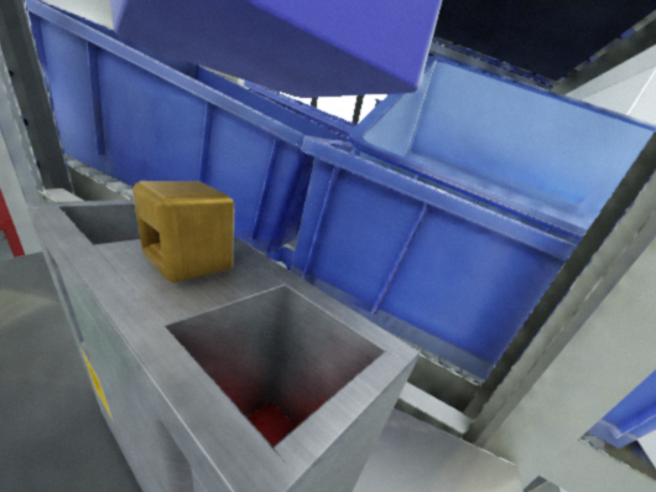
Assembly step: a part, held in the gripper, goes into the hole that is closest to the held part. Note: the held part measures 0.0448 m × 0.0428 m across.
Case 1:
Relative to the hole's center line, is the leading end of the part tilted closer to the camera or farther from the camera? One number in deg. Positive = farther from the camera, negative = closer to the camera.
-5

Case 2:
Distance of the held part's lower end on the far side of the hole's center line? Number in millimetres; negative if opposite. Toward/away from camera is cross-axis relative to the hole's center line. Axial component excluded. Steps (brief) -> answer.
Leading end at (263, 63), hole at (281, 338)
Gap along the axis ≈ 63.3 mm
Pushed straight in, it lands at (248, 327)
Its miss has a component of 9.4 px farther from the camera
Scale that way ≈ 2.16 px/mm
Offset = 9.4 / 2.16 = 4.4 mm
Answer: 4.4

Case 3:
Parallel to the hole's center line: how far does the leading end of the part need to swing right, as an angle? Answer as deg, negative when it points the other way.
0

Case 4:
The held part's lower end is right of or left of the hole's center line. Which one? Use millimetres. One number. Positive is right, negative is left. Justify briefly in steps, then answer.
Leading end at (263, 63), hole at (281, 338)
Gap along the axis ≈ 63.3 mm
Pushed straight in, it lands at (248, 327)
Its miss has a component of 33.9 px left
Scale that way ≈ 3.39 px/mm
Offset = 33.9 / 3.39 = 10.0 mm
Answer: -10.0

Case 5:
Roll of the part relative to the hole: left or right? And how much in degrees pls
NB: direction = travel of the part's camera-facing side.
14 deg left

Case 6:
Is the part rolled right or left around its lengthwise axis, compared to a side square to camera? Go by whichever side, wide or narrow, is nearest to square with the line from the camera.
right

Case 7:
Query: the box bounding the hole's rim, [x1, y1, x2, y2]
[164, 284, 385, 447]

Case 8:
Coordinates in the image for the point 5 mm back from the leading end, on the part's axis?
(264, 28)

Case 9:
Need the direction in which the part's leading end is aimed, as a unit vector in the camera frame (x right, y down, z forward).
[-0.18, 0.88, 0.44]

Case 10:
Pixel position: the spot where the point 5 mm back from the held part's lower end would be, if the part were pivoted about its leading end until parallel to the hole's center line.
(265, 27)
